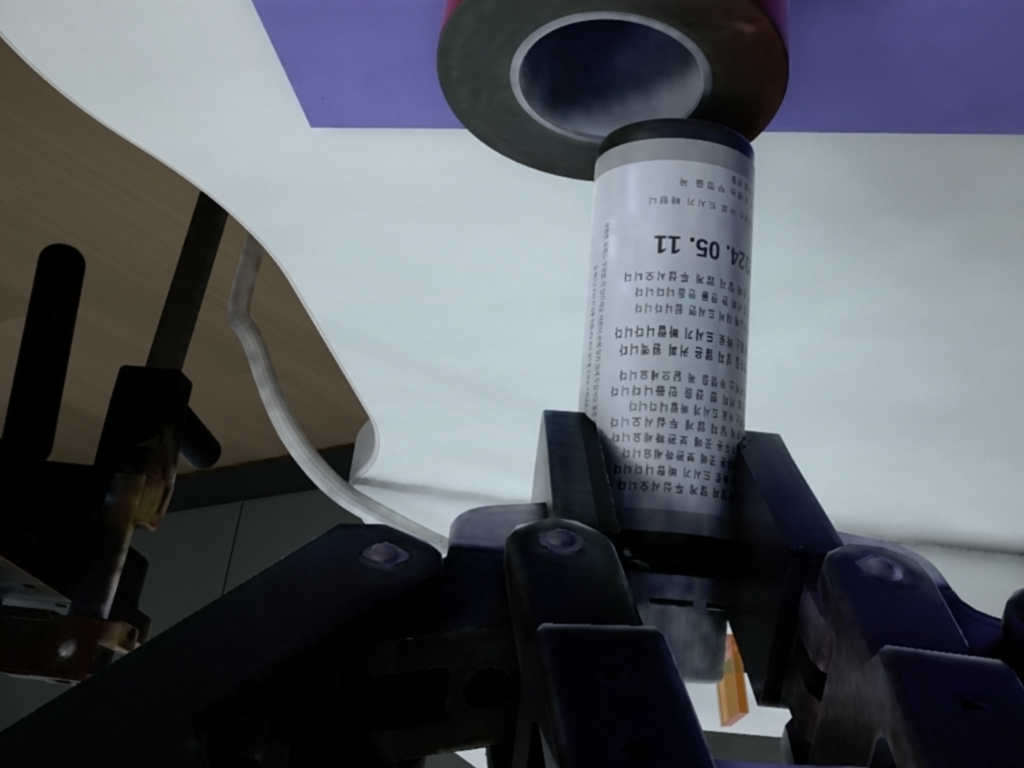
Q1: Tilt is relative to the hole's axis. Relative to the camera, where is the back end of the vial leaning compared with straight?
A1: Away from the camera
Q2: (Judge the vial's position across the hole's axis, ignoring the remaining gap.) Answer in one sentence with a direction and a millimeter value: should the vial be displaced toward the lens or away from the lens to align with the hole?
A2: It should be displaced 7.8 mm toward the lens.
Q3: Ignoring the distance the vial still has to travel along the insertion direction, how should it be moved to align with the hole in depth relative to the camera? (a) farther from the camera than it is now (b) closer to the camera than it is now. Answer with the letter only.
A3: b
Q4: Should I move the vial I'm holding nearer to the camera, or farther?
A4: I should move it nearer.
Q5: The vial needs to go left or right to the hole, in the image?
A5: Left
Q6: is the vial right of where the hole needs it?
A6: yes
